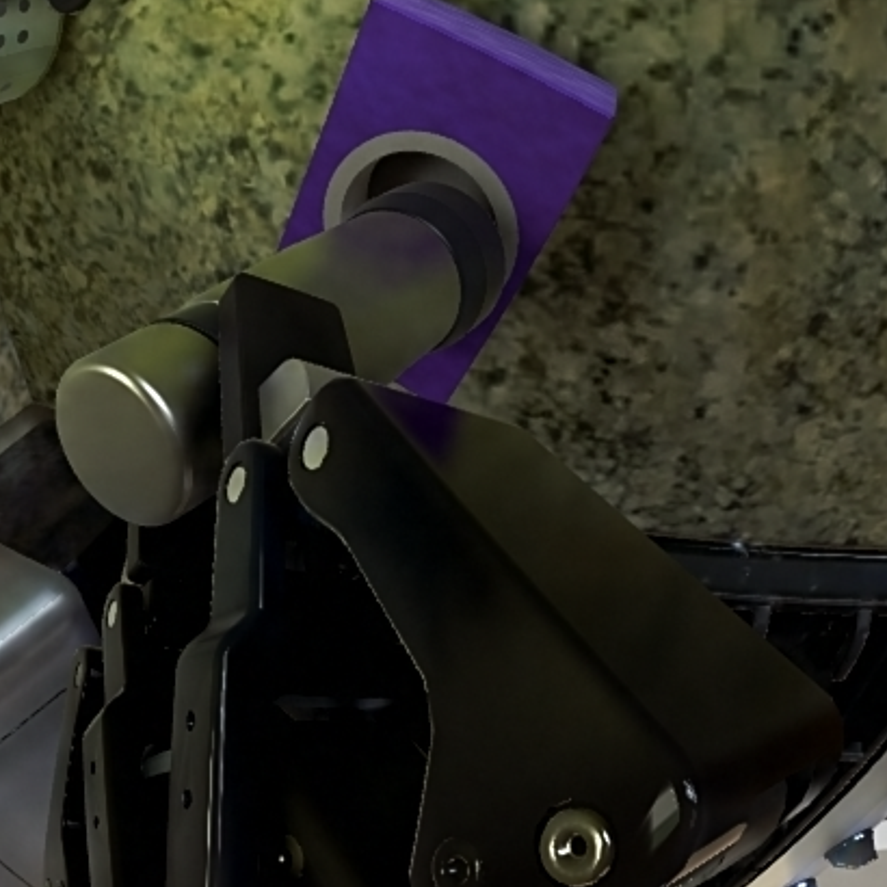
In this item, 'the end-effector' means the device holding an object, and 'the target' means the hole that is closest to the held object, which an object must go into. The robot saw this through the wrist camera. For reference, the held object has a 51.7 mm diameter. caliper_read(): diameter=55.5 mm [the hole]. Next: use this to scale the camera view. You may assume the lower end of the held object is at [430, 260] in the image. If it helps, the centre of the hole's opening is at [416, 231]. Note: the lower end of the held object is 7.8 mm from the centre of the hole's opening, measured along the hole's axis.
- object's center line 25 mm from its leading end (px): [400, 278]
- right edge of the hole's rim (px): [497, 247]
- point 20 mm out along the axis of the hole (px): [397, 254]
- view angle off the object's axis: 24°
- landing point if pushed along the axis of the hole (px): [437, 250]
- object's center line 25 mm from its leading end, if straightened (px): [406, 293]
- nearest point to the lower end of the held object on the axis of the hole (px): [409, 240]
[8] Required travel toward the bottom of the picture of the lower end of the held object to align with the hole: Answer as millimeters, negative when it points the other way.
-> -5.6
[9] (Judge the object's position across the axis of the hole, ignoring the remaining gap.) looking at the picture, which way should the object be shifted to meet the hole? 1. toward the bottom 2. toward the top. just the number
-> 2
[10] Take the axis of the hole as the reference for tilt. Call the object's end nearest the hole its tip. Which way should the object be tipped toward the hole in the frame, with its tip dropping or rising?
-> rising
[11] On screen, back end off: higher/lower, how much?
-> Higher, 9°
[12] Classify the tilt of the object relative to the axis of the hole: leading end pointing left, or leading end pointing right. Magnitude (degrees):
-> right, 5°
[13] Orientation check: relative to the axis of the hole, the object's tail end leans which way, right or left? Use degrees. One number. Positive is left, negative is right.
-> 5
